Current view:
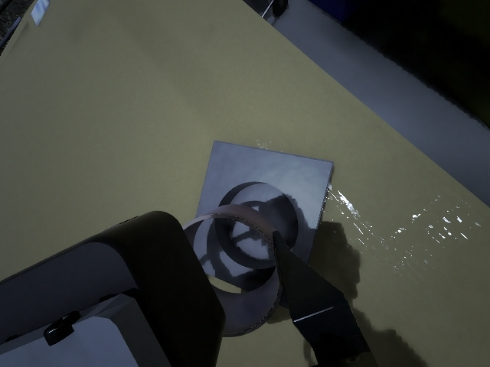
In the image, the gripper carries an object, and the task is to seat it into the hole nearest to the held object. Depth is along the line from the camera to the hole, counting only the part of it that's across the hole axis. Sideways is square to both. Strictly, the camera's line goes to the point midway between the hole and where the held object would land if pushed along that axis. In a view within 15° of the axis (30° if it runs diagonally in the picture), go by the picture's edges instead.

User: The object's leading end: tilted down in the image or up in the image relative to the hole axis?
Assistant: Up
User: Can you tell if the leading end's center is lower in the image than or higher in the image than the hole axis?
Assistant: Lower
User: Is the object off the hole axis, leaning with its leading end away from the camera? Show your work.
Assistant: Leading end at x=234, y=250
30 mm back along its center line: x=226, y=264
If it were straight, that would be at x=219, y=259
The difference has a component of 3.7 px towards the camera
At about 1.21 px/mm, that's 3.7 / 1.21 = 3.1 mm
Its tail end leans asin(3.1 / 30) = 6° that way, so its leading end points away from the camera
=> Yes
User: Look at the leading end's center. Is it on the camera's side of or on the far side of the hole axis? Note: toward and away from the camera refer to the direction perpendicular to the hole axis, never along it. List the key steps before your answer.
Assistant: Leading end at x=234, y=250, hole at x=253, y=224
Gap along the axis ≈ 18.2 mm
Pushed straight in, it lands at x=241, y=245
Its miss has a component of 20.4 px away from the camera
Scale that way ≈ 0.98 px/mm
Offset = 20.4 / 0.98 = 20.8 mm
=> Far side
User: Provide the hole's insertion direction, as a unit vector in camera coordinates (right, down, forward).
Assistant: [0.33, 0.07, 0.94]
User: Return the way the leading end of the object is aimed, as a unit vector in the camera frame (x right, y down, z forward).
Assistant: [0.15, -0.03, 0.99]
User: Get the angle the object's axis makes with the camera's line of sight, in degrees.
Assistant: 23 deg
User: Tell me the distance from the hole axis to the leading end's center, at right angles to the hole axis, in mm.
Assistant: 24.2 mm
